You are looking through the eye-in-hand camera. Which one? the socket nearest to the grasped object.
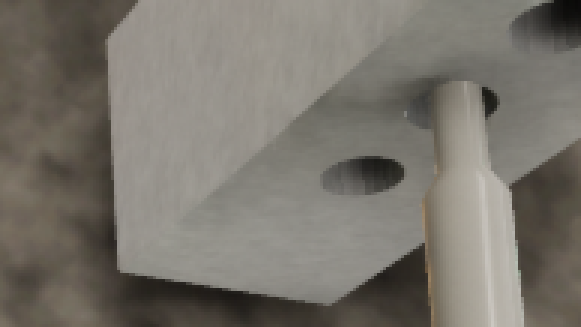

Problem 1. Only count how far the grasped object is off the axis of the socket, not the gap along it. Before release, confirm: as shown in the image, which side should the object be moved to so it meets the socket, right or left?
Left

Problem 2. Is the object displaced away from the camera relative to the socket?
No

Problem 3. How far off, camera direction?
6.2 mm too close to the camera.
